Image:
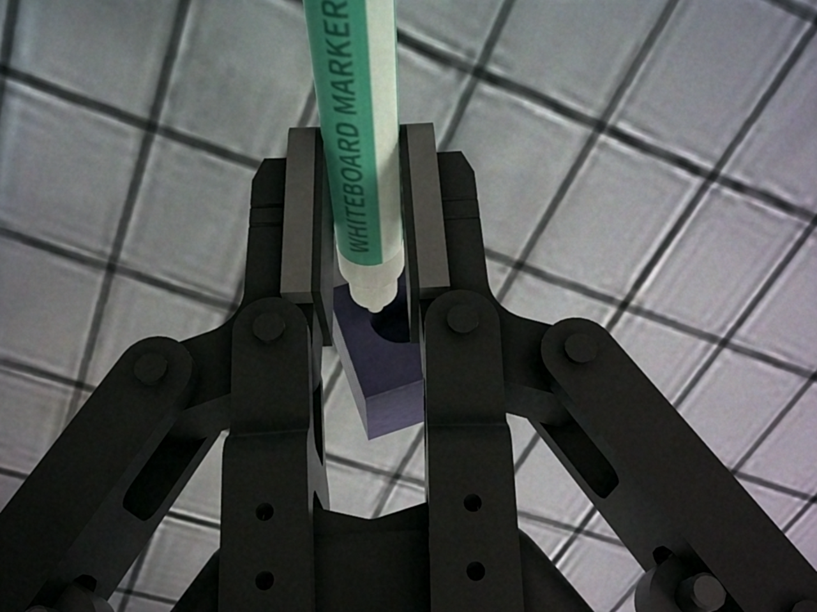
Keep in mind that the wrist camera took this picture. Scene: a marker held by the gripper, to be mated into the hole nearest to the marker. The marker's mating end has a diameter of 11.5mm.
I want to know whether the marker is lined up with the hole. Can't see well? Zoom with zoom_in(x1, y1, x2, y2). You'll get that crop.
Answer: zoom_in(270, 190, 480, 400)
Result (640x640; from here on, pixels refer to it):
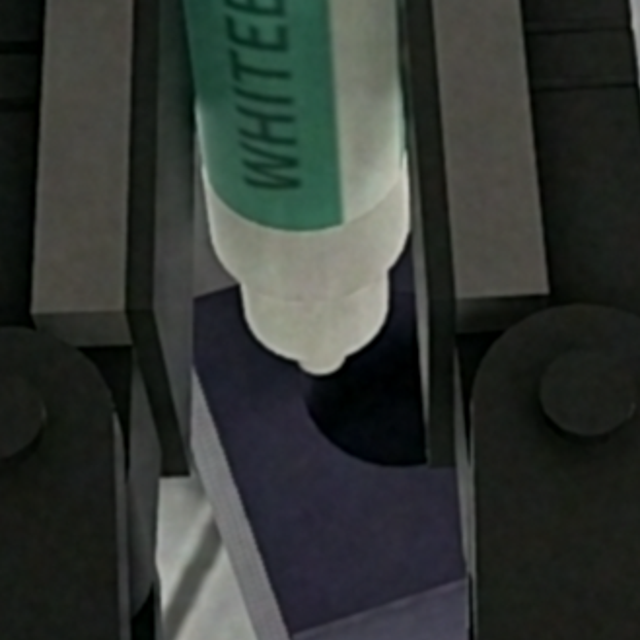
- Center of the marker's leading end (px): (321, 367)
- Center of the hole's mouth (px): (398, 377)
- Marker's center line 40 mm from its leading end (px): (293, 33)
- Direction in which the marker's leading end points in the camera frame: [0.01, 0.57, 0.82]
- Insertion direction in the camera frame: [-0.02, 0.45, 0.89]
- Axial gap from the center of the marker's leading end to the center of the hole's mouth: 2.0 mm
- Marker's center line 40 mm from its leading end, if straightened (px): (313, 100)
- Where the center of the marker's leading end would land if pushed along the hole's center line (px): (322, 378)

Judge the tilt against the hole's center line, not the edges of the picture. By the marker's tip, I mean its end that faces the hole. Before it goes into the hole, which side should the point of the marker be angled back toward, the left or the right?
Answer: It should be angled back toward the left.

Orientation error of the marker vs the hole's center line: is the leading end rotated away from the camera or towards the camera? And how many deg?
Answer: Towards, 8°

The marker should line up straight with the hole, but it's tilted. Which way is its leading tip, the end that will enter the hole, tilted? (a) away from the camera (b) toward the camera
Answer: b
